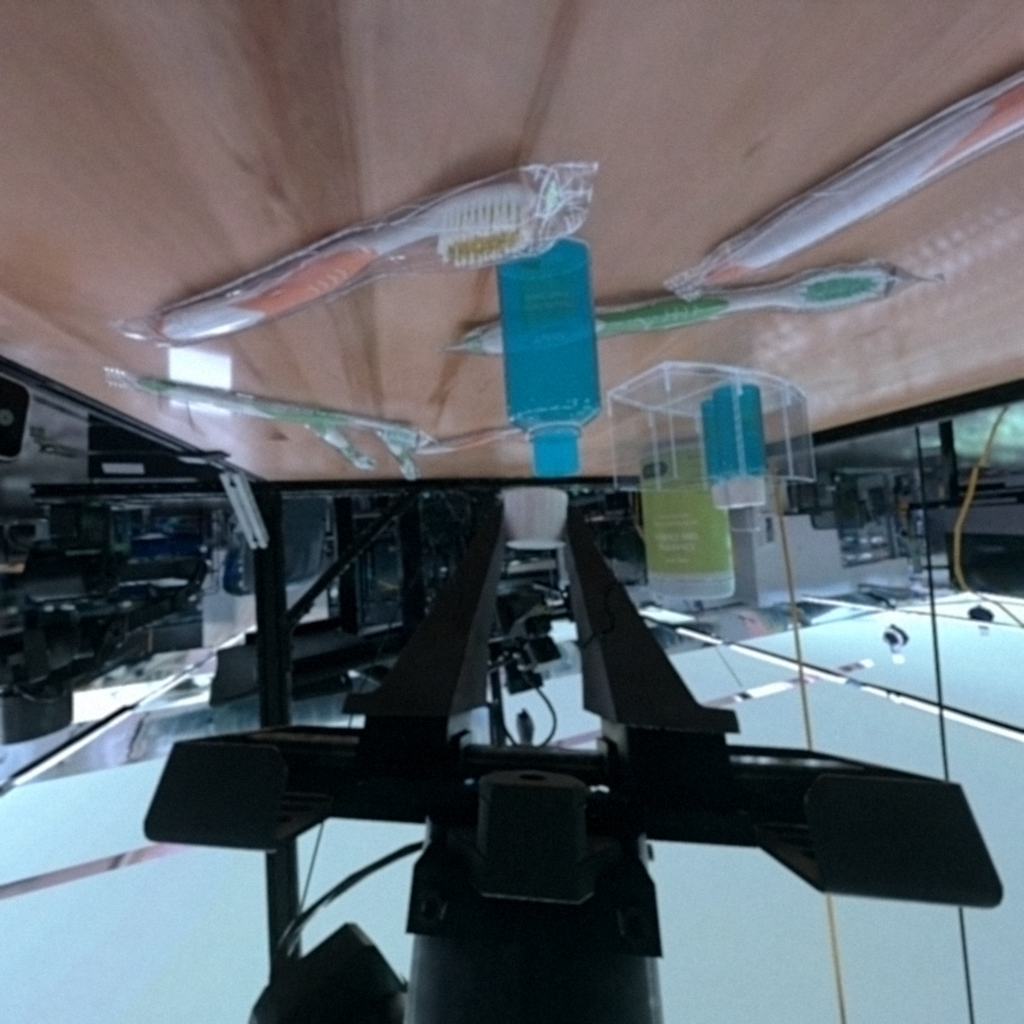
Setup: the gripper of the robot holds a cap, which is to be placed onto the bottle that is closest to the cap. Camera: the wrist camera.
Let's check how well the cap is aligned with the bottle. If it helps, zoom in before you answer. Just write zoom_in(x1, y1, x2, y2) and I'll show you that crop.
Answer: zoom_in(460, 450, 610, 600)
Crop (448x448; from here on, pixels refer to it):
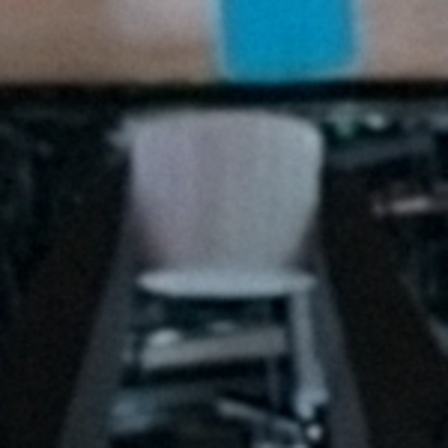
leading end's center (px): [225, 138]
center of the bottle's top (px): [291, 69]
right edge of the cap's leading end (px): [319, 136]
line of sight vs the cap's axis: 75°
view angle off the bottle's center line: 81°
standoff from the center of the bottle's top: 9 mm
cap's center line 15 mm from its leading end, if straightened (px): [233, 258]
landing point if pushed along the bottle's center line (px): [221, 70]
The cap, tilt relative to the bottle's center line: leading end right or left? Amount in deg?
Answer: right, 3°
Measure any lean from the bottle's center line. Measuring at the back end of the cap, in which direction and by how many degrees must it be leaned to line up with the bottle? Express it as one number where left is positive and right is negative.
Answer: -3°
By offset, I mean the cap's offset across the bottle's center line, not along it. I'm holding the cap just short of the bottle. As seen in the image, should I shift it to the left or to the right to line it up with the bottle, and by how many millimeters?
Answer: To the right, 9 mm
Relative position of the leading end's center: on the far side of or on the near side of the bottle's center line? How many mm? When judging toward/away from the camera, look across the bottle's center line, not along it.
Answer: Can't tell exactly from this view: somewhere between 12 mm to the near side and 1 mm to the near side. A closer look or another angle would help.
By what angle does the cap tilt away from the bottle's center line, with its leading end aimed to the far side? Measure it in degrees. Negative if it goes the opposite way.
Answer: +10
